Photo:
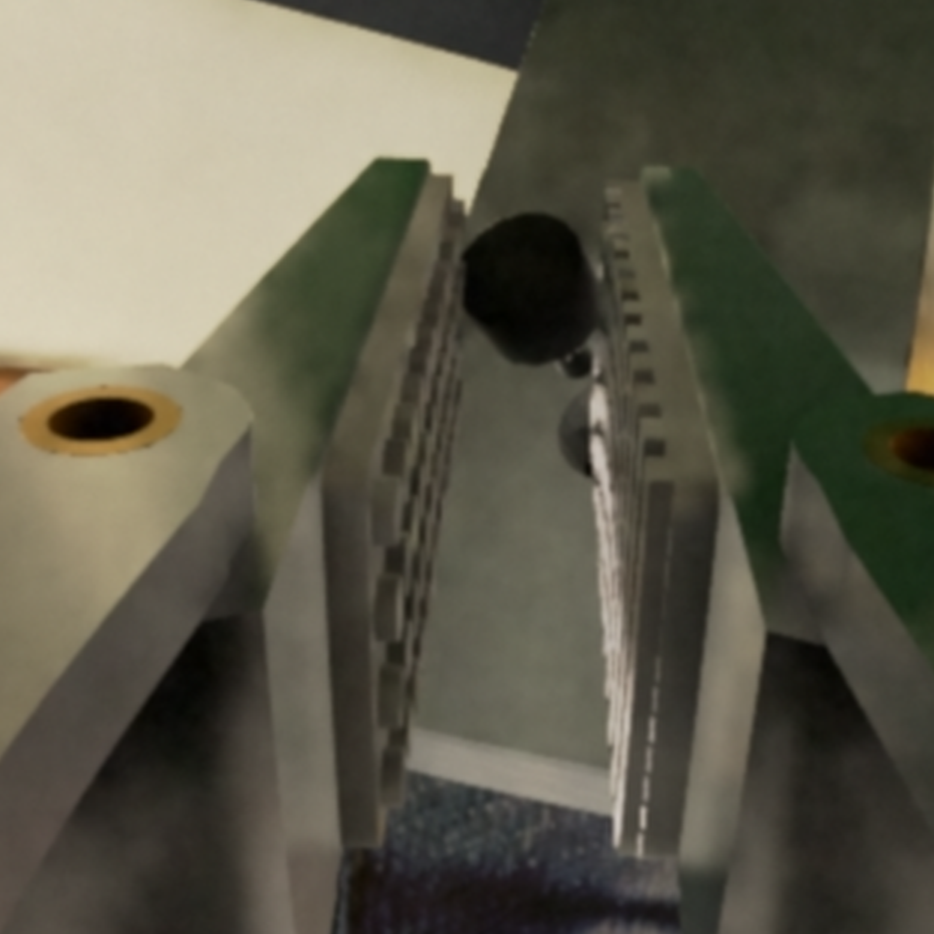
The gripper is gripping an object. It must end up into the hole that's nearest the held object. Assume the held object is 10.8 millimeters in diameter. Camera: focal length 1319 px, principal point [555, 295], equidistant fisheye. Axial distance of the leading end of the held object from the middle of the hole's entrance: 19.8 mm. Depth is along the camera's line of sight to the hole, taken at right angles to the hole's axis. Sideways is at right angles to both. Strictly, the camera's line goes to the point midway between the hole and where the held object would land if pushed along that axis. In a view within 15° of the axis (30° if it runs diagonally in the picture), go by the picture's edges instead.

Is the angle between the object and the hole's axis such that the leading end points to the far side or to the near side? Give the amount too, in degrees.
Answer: 1 deg to the near side
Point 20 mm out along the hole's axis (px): [553, 328]
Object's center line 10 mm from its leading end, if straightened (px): [543, 306]
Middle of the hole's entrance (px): [612, 427]
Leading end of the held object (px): [578, 365]
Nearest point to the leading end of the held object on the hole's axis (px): [554, 329]
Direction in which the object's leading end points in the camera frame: [0.32, 0.54, 0.78]
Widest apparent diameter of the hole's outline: 115 px
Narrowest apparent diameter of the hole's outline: 97 px
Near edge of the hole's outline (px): [638, 471]
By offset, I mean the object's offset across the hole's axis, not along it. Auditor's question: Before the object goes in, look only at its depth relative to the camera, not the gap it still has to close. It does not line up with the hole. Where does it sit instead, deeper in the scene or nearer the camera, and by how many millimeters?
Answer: Nearer the camera, 5 mm
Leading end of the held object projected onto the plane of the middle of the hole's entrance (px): [635, 461]
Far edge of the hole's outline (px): [588, 385]
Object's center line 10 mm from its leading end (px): [541, 305]
